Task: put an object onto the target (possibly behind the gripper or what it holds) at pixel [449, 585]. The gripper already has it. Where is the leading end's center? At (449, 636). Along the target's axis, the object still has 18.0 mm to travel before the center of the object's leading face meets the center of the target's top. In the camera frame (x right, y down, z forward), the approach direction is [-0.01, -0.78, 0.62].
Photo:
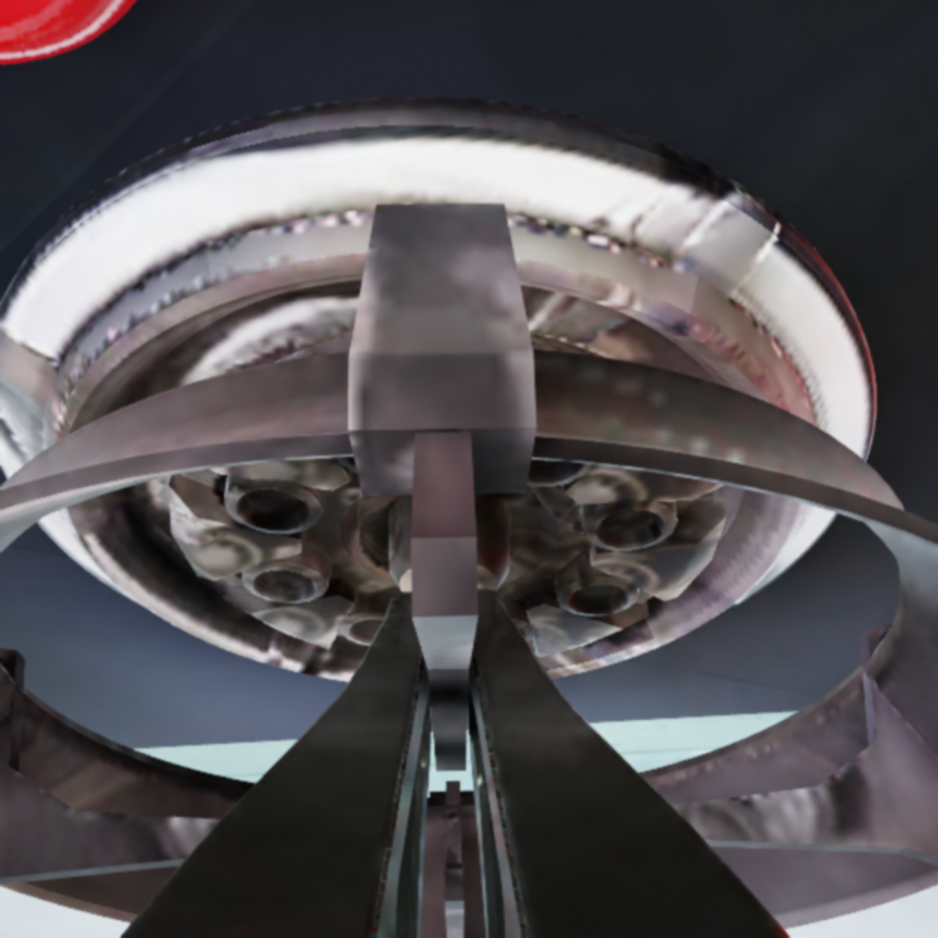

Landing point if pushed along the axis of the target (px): (450, 572)

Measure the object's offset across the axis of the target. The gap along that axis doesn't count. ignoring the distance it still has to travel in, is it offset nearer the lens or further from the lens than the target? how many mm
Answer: nearer the lens, 7 mm

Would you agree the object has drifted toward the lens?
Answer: Yes
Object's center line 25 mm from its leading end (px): (451, 737)

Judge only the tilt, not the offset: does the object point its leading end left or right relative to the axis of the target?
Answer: Left

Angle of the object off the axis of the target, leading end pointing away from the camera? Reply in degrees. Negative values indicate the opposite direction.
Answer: 1
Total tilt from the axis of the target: 2°
